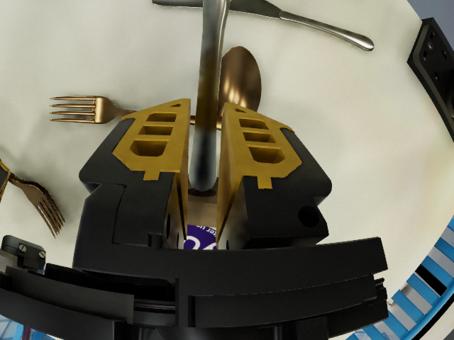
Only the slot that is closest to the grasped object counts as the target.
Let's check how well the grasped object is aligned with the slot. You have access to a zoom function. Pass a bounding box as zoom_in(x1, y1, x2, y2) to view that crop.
zoom_in(140, 90, 260, 210)
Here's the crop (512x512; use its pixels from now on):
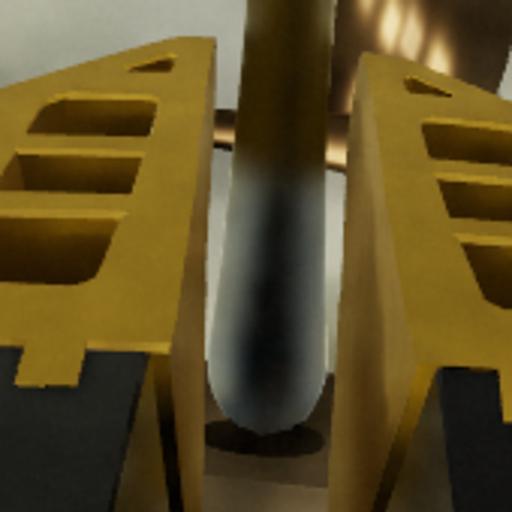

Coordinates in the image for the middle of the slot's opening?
(261, 437)

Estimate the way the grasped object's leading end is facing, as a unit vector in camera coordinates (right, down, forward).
[-0.12, 0.71, 0.70]

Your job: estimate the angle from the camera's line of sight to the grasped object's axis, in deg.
40°

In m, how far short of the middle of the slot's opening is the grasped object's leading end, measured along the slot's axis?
0.005 m

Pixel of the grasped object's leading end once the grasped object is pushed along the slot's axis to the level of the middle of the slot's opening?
(261, 446)

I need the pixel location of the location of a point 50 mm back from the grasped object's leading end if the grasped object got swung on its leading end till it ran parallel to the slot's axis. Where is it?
(285, 138)

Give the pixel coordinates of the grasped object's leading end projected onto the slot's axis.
(263, 415)

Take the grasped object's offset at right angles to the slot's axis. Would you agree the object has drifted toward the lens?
Yes

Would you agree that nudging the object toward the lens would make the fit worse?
Yes

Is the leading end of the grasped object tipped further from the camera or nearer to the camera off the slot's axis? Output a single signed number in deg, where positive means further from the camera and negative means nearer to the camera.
2

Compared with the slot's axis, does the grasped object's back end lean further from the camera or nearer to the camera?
nearer
